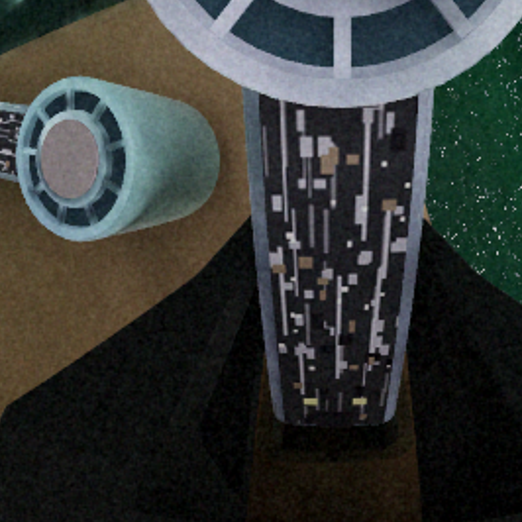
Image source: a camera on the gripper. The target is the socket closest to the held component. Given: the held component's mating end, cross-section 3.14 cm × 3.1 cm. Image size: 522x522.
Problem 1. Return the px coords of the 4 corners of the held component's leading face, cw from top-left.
(281, 341), (386, 340), (397, 425), (271, 425)

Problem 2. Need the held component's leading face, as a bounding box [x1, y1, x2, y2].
[271, 340, 397, 425]

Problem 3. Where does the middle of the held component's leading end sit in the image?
(334, 381)

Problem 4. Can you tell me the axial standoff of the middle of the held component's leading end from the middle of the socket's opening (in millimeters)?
10.7

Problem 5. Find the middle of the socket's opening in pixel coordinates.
(334, 404)

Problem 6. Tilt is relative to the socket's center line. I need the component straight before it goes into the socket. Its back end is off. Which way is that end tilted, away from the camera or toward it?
Toward the camera.

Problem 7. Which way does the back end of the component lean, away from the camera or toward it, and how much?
Toward the camera, 4 degrees.

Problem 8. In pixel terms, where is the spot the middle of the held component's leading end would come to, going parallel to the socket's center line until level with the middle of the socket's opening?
(334, 404)

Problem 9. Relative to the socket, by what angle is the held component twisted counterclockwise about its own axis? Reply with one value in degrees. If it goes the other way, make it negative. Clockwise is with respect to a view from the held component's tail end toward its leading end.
-1
